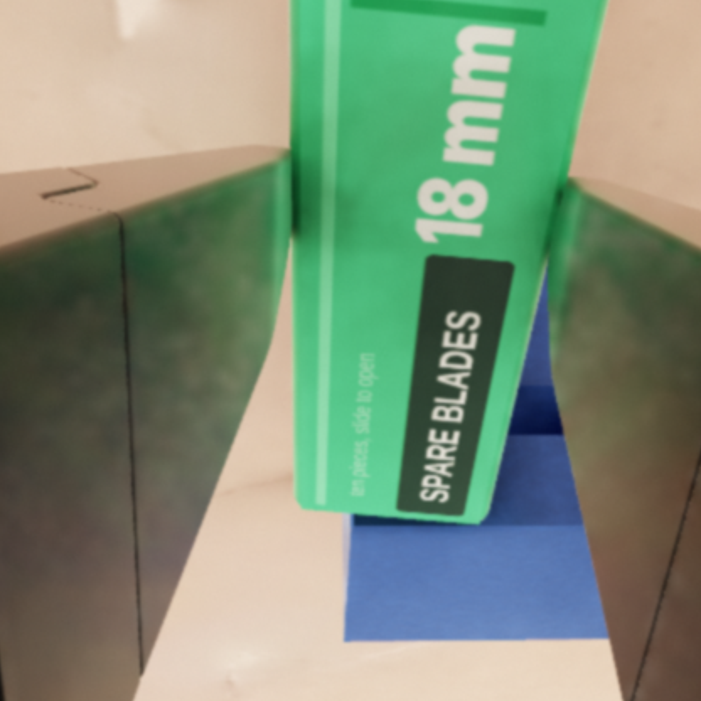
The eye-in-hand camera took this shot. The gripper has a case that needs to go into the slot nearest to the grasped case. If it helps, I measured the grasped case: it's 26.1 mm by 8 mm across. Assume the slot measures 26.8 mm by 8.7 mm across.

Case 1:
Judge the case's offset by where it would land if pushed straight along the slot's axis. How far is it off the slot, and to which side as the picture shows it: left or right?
12.1 mm to the left

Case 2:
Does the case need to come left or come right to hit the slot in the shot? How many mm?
Right, 12.1 mm

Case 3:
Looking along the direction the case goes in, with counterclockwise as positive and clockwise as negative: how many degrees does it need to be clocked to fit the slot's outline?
6°

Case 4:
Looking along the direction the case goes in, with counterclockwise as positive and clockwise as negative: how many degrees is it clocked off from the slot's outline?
-6°

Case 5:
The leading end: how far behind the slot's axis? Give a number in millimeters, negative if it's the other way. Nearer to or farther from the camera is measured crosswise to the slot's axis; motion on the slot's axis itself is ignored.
-17.9

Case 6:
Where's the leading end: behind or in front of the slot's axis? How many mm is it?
in front, 17.9 mm

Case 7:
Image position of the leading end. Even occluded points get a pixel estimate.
[391, 497]

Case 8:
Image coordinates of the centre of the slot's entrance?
[494, 409]

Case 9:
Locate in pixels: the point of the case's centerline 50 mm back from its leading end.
[419, 248]

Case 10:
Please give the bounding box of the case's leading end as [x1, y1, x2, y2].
[296, 466, 485, 528]

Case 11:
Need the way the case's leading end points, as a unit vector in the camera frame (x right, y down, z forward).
[-0.08, 0.57, 0.82]

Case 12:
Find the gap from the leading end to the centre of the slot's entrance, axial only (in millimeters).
1.1 mm

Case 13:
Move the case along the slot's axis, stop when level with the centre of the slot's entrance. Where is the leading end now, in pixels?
[391, 501]
